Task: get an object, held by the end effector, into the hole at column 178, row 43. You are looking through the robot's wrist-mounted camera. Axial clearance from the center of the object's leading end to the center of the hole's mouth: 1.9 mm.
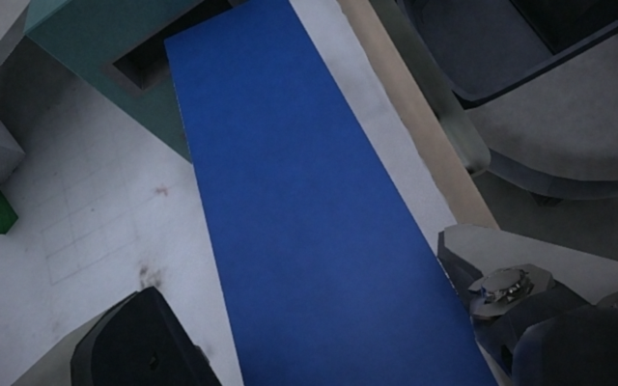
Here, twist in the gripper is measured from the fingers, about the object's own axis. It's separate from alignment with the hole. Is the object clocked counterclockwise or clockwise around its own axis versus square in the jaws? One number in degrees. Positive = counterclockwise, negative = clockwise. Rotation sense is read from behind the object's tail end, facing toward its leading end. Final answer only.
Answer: -8

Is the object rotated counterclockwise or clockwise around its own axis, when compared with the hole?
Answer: clockwise

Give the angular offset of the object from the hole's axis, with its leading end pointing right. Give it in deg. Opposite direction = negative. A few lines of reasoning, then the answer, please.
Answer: Leading end at (229, 27)
50 mm back along its center line: (261, 109)
If it were straight, that would be at (253, 109)
The difference has a component of 8.0 px right
At about 3.02 px/mm, that's 8.0 / 3.02 = 2.6 mm
Its tail end leans asin(2.6 / 50) = 3° that way, so its leading end points left
Final answer: -3

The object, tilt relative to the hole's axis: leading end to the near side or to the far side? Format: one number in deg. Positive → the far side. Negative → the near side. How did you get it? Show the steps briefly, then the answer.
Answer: If it were straight, the object would be seen about 31° from end-on
It's seen about 33° from end-on
Its tail end leans 33 - 31 = 2° to the far side, so its leading end points to the near side
Final answer: -2

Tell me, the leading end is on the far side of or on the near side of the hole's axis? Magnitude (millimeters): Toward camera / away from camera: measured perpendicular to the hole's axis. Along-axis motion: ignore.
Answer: near side, 4.4 mm
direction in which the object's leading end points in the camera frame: [-0.32, -0.76, 0.57]
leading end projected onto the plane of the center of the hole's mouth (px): (228, 25)
